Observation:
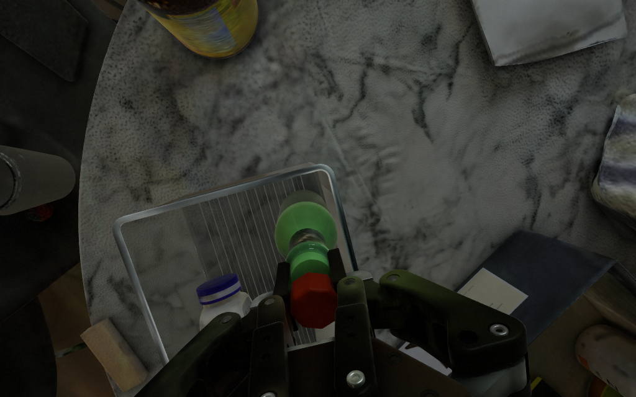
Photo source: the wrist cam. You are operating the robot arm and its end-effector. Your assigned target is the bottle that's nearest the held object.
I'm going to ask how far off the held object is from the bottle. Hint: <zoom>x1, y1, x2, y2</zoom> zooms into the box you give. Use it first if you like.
<zoom>260, 250, 370, 360</zoom>
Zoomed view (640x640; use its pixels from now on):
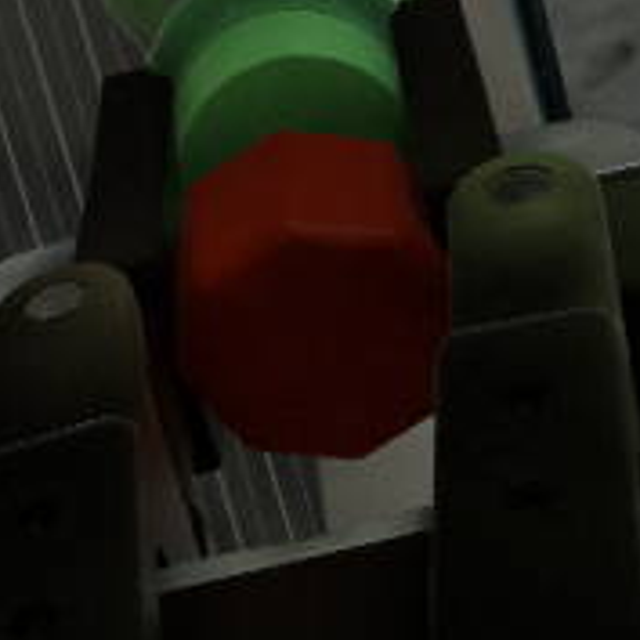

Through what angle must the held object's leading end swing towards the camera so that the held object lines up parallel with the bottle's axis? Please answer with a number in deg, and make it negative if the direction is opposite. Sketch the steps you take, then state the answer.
If it were straight, the held object would be seen about 24° from end-on
It's seen about 36° from end-on
Its tail end leans 36 - 24 = 12° further from the camera, so its leading end points nearer to the camera
Answer: -12

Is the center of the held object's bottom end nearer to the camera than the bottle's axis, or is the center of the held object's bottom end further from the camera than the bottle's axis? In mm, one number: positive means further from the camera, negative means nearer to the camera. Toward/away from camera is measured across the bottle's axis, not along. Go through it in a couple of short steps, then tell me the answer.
Leading end at (312, 249), bottle at (301, 172)
Gap along the axis ≈ 6.4 mm
Pushed straight on, it lands at (308, 218)
Its miss has a component of 46.6 px further from the camera
Scale that way ≈ 10.7 px/mm
Offset = 46.6 / 10.7 = 4.4 mm
Answer: 4.4

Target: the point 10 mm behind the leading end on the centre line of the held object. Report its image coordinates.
(321, 324)

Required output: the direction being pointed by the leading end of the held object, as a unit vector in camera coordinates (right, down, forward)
[-0.08, -0.35, 0.93]

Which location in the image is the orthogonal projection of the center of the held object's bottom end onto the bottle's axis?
(305, 201)
